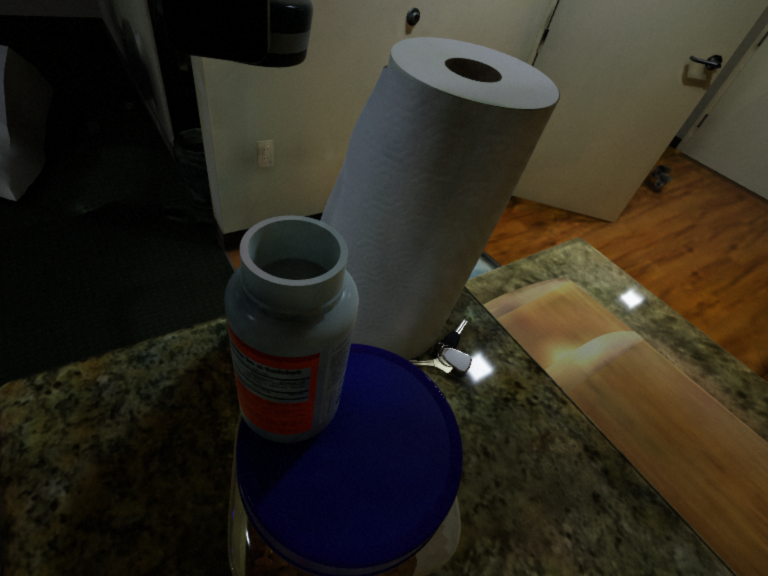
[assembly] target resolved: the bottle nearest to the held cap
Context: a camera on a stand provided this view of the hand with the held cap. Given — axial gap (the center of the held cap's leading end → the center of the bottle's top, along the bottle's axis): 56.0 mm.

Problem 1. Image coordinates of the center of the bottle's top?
(295, 247)

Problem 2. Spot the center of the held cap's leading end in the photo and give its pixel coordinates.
(234, 36)

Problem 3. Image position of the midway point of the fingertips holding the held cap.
(235, 32)

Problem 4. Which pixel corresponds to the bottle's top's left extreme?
(239, 247)

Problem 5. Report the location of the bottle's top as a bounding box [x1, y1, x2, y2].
[239, 215, 348, 286]

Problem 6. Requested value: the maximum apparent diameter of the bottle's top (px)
109 px

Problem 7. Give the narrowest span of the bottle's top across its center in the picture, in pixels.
71 px

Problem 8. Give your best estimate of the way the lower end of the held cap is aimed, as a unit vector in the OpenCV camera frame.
[-0.30, 0.69, 0.66]

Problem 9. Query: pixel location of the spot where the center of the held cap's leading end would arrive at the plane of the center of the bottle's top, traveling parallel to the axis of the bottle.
(246, 205)

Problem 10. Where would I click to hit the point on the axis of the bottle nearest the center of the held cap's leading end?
(300, 76)

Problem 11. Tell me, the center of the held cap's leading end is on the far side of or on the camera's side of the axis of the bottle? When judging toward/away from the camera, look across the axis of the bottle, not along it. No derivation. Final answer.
Far side

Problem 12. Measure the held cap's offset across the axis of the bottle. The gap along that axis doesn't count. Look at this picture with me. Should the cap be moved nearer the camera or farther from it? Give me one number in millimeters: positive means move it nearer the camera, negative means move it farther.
+23.2 mm

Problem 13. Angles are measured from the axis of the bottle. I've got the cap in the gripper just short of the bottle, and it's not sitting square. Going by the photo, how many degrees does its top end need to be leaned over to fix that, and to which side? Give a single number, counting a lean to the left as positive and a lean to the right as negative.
7.7°

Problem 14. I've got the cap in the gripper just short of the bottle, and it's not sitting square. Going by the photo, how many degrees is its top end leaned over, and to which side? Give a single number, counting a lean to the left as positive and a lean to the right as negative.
-7.7°

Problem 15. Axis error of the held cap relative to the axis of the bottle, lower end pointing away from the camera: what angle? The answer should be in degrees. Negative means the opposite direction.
-0.8
